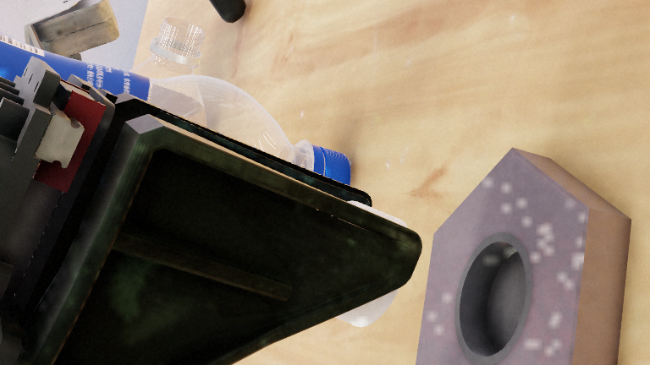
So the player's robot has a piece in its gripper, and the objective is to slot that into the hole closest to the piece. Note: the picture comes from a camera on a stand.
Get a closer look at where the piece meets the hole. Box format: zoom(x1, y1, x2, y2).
zoom(270, 35, 600, 365)
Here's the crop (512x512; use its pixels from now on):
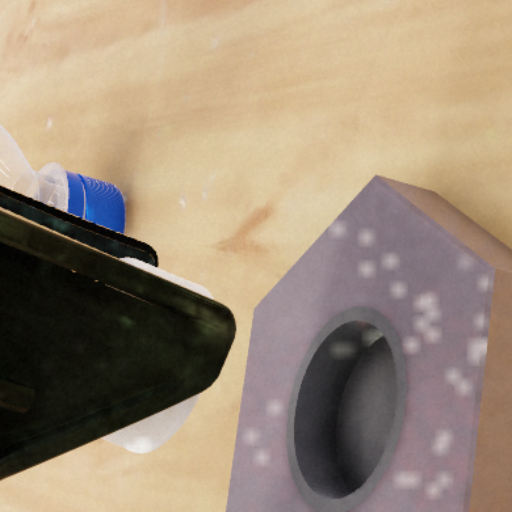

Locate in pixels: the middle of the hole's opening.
(343, 408)

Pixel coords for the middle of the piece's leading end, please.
(166, 368)

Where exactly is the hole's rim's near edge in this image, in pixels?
(393, 420)

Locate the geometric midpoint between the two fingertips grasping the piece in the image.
(143, 371)

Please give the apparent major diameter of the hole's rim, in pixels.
181 px

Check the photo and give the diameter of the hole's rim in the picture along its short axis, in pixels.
98 px

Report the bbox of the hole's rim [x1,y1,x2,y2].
[293, 320, 397, 499]

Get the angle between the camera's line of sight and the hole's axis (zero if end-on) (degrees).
57.6 degrees

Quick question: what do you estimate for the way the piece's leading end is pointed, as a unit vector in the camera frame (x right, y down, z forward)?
[0.85, 0.37, 0.37]

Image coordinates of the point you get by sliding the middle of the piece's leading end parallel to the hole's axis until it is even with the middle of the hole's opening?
(327, 403)

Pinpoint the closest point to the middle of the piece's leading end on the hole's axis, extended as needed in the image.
(179, 373)

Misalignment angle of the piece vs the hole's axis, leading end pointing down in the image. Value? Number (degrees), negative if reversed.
8.8

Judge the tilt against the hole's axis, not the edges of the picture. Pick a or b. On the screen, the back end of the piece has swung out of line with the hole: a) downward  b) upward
b

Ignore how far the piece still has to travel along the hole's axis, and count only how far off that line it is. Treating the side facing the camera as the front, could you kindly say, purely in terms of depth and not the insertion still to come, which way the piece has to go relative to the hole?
Toward the front

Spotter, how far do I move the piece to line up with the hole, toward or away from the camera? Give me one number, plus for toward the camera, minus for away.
+5.2 mm
